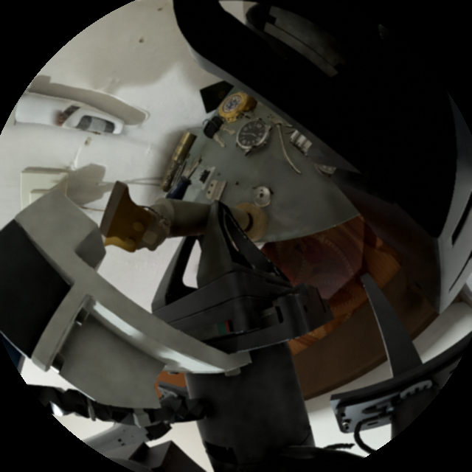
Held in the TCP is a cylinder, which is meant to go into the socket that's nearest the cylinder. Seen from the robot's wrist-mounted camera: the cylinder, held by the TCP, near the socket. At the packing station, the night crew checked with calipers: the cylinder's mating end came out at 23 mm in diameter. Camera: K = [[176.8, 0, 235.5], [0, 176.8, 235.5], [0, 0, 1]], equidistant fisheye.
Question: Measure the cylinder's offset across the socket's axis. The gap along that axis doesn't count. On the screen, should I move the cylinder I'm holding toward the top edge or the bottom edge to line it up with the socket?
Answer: bottom
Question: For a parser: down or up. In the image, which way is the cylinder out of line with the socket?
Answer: up
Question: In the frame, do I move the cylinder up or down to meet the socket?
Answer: down
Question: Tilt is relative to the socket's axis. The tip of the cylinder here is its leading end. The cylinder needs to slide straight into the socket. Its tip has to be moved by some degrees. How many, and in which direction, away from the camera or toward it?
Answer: 7.9 degrees, toward the camera.
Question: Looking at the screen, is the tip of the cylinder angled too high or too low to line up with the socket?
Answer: Too high
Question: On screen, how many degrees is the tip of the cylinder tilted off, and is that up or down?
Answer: 3.6°, up
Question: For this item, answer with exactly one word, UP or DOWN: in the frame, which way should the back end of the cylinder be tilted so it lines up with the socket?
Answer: UP
